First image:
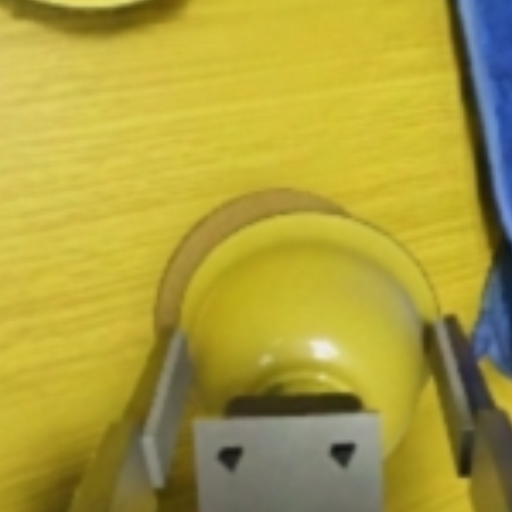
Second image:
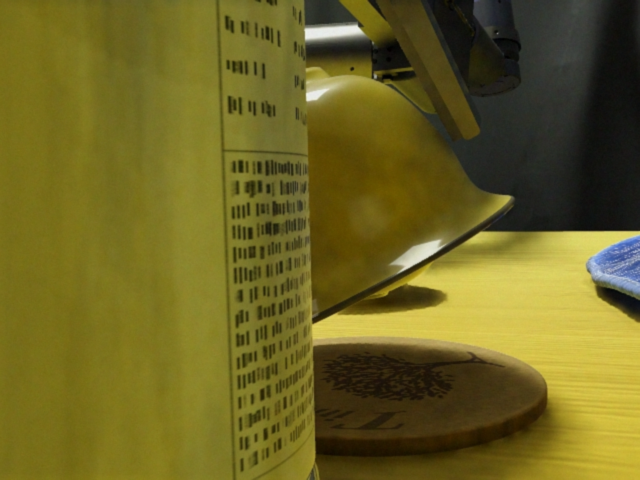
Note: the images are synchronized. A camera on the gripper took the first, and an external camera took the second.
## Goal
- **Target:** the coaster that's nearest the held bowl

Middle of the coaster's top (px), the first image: (281, 315)
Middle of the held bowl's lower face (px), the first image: (308, 336)
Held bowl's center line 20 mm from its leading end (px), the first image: (308, 364)
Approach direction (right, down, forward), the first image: [-0.42, -0.25, 0.88]
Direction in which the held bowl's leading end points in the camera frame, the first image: [0.02, -0.40, 0.92]
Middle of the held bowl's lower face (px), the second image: (363, 277)
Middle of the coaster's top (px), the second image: (368, 373)
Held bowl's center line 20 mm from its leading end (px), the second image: (330, 213)
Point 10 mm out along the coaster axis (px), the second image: (368, 338)
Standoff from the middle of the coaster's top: 27.2 mm
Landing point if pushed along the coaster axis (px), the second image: (365, 373)
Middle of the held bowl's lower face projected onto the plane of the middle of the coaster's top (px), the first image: (279, 316)

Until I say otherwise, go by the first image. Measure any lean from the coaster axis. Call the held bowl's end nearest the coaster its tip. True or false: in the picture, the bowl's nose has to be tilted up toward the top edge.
False

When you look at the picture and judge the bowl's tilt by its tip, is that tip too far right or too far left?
The tip is too far right.

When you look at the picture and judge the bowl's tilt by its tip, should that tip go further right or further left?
The tip should go further left.

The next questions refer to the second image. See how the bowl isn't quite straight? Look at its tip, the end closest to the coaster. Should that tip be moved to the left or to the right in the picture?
Left

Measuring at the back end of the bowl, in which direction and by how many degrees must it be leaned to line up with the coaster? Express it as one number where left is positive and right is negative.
-26°
